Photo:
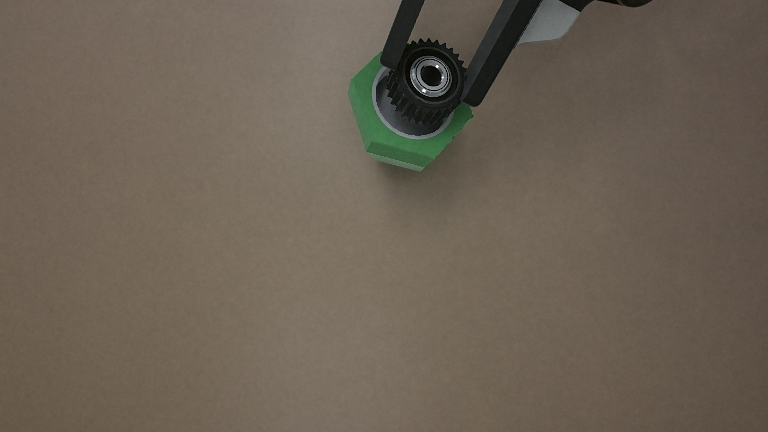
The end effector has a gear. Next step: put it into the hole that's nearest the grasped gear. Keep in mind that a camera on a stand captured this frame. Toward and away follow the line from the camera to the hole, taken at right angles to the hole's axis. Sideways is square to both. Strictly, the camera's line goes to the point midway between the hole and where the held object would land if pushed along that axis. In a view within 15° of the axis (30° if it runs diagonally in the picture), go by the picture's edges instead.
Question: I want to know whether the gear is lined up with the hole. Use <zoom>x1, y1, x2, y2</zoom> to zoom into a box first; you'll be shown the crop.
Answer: <zoom>340, 10, 510, 180</zoom>
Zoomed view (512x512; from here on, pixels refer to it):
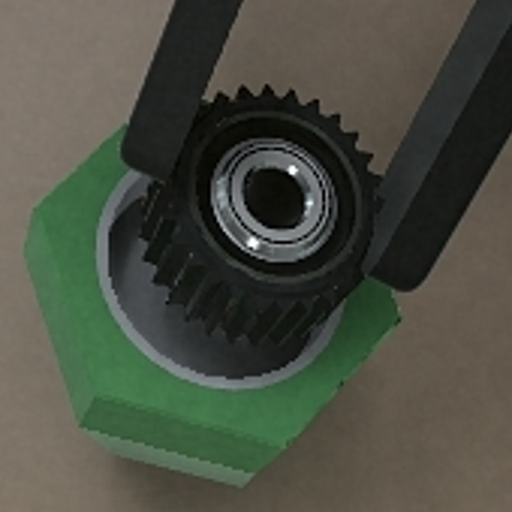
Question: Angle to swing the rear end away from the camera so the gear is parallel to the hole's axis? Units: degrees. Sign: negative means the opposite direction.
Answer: 0
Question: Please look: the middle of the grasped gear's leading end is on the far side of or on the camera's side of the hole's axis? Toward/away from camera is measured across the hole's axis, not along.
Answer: Far side
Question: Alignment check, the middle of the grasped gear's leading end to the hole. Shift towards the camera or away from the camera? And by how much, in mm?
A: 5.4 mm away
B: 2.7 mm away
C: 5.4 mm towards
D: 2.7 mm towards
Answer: D
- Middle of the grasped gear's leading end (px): [245, 243]
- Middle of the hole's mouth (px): [224, 263]
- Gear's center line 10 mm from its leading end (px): [271, 204]
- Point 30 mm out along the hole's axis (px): [309, 131]
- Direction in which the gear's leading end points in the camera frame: [-0.21, 0.13, 0.97]
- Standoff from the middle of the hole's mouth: 2.2 mm
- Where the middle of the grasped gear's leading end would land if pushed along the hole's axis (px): [240, 251]
